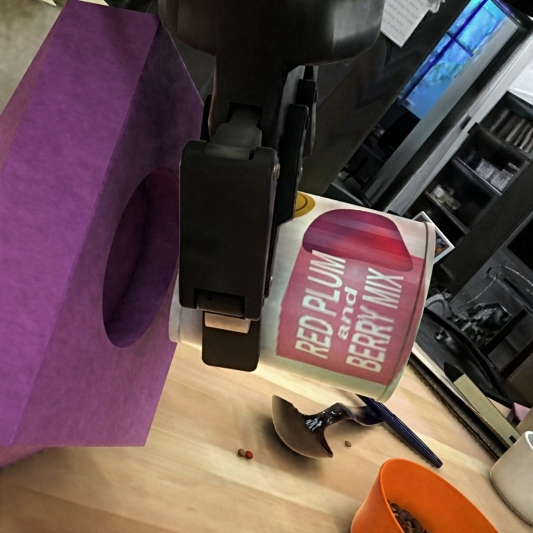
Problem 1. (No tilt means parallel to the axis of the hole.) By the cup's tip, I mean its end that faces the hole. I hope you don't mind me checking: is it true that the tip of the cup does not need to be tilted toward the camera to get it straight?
Yes

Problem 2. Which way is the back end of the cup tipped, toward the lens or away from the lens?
Away from the lens

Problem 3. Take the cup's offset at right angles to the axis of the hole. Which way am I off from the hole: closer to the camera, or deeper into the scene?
Deeper into the scene.

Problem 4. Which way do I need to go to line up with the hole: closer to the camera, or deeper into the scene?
Closer to the camera.

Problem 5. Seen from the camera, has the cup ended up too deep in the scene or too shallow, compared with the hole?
Too deep

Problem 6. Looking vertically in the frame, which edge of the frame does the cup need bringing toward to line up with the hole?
The bottom edge

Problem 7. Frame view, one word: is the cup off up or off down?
up

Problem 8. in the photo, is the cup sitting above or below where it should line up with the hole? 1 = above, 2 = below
1
